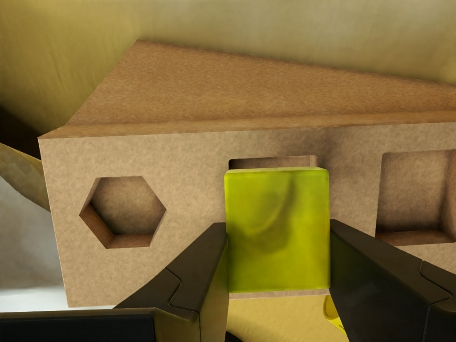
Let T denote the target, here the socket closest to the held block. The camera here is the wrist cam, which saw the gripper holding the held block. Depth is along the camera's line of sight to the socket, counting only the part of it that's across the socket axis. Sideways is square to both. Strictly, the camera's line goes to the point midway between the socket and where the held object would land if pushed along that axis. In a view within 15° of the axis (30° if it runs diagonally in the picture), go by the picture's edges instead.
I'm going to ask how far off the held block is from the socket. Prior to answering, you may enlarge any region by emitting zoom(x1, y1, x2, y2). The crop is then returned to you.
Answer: zoom(150, 140, 350, 340)
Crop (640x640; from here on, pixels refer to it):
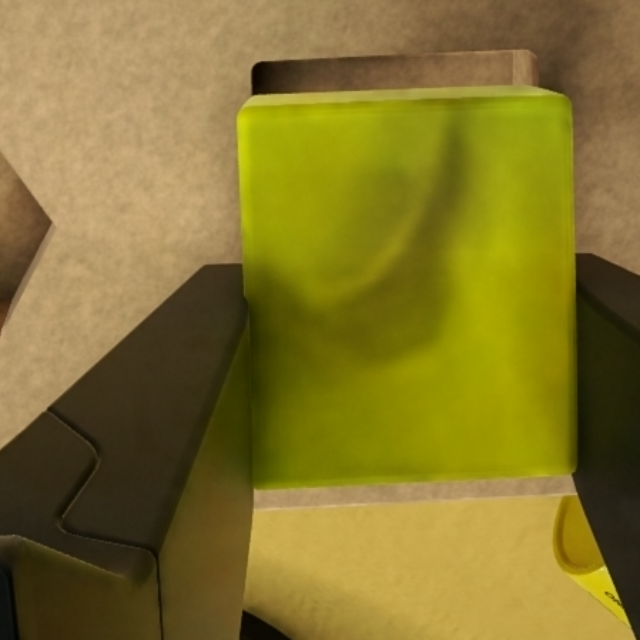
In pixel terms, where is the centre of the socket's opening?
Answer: [394, 212]
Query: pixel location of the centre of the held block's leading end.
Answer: [392, 255]
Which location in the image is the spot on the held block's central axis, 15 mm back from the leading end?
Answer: [413, 295]
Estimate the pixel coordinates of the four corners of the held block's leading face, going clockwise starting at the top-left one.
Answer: [242, 93], [533, 83], [538, 413], [254, 423]
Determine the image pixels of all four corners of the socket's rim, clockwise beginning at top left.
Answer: [248, 60], [539, 48], [529, 352], [259, 365]
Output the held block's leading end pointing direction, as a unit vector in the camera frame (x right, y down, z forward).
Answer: [0.00, -0.10, 1.00]
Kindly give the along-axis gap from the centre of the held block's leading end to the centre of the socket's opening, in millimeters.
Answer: 9.9 mm
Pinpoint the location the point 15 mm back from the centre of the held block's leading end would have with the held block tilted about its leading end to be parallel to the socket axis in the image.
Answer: [418, 328]
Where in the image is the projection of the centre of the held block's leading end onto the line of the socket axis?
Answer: [409, 251]
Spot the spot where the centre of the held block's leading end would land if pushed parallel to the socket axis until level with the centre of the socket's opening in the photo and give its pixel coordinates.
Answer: [378, 216]
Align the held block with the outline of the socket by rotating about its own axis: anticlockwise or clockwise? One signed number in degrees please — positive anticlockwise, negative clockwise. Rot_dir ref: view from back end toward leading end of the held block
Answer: 0
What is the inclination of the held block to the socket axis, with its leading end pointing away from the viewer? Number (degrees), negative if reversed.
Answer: 11
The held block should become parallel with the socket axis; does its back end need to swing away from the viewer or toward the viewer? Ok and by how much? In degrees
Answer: away, 11°
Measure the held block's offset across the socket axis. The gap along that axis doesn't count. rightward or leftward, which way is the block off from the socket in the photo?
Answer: leftward
